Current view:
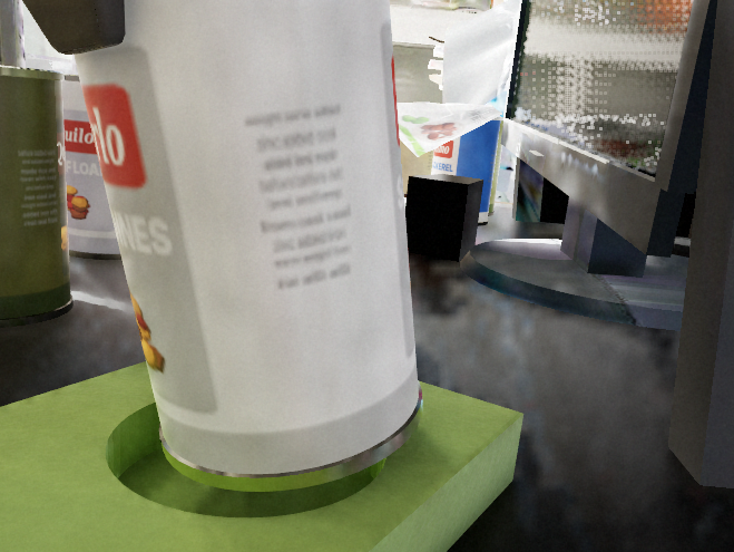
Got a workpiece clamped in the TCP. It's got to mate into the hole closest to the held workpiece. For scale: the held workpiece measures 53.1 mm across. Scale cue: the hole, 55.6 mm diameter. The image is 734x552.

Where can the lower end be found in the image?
(294, 413)

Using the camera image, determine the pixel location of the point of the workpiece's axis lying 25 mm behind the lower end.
(276, 300)

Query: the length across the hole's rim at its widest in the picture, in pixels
281

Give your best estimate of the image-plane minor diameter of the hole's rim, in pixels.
131

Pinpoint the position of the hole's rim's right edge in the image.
(385, 443)

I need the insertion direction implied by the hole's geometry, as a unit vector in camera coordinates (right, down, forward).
[-0.09, 0.95, 0.29]

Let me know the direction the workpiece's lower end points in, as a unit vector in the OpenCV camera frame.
[0.09, 0.92, 0.37]

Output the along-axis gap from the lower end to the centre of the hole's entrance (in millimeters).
5.4

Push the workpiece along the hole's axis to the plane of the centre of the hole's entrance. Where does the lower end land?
(292, 437)

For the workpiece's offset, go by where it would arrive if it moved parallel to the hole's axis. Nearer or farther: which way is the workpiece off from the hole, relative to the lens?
Farther

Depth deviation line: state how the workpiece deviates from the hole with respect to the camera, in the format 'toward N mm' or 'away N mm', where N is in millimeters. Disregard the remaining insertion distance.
away 1.9 mm

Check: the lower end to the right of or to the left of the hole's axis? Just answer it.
right

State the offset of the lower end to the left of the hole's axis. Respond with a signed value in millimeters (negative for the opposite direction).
-8.4

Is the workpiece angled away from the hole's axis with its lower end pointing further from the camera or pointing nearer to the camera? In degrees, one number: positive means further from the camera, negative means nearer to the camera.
4

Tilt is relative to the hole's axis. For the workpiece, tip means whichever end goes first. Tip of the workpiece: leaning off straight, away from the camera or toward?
Away
